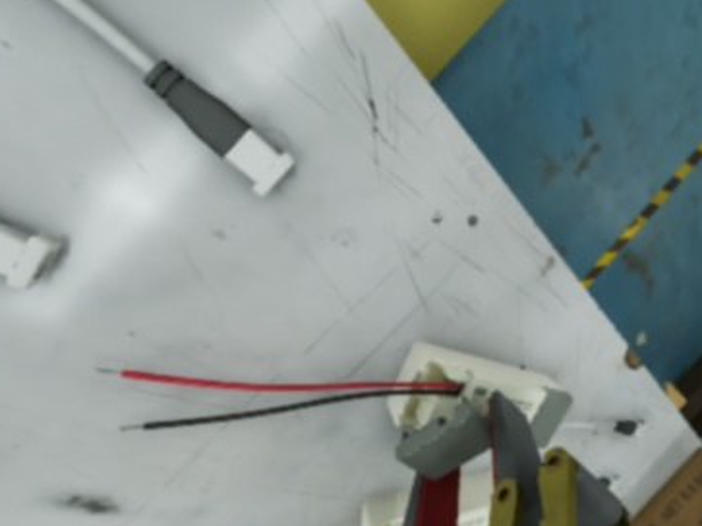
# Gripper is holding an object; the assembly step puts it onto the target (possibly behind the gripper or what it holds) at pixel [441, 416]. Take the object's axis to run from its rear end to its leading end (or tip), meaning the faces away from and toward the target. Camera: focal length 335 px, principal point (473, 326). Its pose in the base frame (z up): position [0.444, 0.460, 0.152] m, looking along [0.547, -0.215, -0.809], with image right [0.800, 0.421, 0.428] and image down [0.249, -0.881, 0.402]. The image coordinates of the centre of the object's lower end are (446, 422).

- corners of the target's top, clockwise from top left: (438, 398), (460, 401), (444, 433), (422, 431)
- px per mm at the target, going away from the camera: 1.4
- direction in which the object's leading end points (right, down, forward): [-0.18, -0.57, 0.80]
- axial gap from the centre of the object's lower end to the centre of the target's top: 8.2 mm
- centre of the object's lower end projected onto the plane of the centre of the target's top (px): (440, 412)
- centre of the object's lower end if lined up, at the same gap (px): (447, 426)

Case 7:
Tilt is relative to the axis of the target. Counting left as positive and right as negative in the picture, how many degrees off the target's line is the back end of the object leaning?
17°

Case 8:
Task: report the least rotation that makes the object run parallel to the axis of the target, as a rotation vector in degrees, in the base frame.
[-15, 9, 0]

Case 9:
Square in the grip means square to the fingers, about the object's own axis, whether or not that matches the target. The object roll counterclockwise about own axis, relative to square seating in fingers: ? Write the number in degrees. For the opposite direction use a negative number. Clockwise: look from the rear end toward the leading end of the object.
-8

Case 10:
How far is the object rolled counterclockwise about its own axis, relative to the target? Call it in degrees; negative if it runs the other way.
-25

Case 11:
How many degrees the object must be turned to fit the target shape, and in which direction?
25° counterclockwise

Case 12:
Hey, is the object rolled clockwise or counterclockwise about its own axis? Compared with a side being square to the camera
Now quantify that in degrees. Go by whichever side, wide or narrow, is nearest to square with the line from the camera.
counterclockwise, 31°

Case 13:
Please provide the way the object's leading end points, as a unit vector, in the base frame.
[0.15, 0.25, -0.96]

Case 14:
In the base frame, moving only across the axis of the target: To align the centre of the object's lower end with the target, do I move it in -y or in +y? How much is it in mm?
-y, 2.0 mm

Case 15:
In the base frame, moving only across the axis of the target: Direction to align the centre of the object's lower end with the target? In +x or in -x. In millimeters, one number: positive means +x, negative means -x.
1.5

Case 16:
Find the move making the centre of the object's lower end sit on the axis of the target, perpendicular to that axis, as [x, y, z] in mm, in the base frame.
[1.5, -2.0, 0.0]
